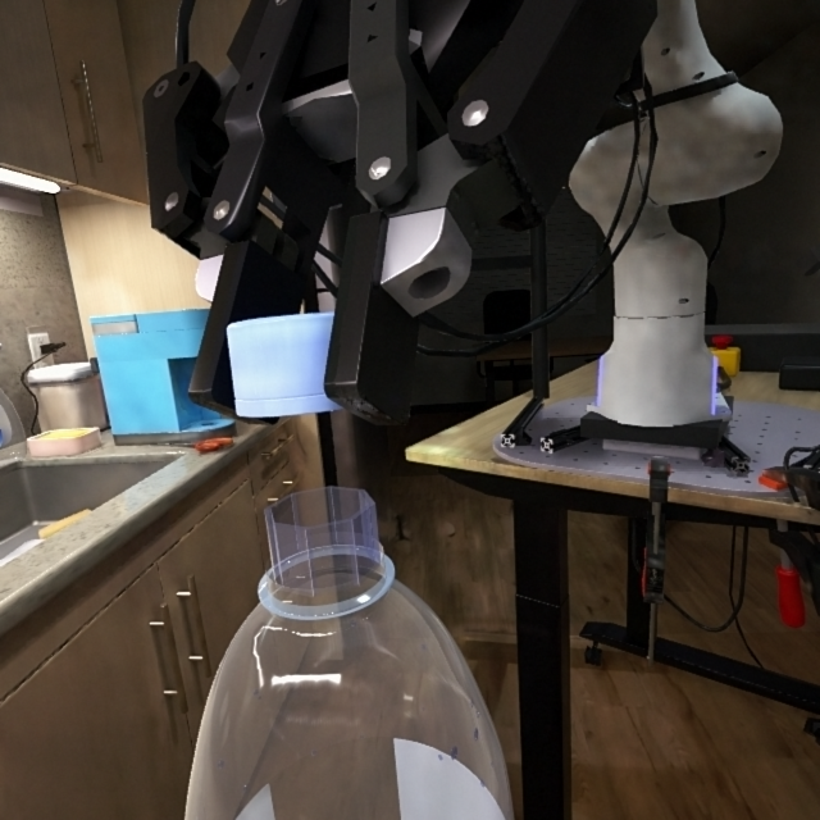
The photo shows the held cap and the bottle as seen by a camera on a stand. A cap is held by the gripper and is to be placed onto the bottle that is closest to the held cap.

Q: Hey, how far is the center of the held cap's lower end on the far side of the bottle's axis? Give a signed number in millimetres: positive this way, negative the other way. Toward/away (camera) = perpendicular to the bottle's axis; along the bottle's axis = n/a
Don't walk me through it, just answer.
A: +1.6

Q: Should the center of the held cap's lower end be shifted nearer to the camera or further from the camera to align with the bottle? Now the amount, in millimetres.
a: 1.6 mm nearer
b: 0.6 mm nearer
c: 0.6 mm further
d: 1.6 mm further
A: a

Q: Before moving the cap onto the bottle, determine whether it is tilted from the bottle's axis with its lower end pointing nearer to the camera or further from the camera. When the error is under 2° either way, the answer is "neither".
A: Nearer

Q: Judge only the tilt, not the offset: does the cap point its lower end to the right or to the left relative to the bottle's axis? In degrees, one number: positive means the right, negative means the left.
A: 0
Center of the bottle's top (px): (319, 505)
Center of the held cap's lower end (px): (309, 405)
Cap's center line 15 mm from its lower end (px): (301, 335)
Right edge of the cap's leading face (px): (378, 397)
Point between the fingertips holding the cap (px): (295, 414)
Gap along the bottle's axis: 22.3 mm
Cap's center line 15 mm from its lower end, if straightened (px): (301, 335)
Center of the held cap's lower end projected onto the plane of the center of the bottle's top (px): (321, 502)
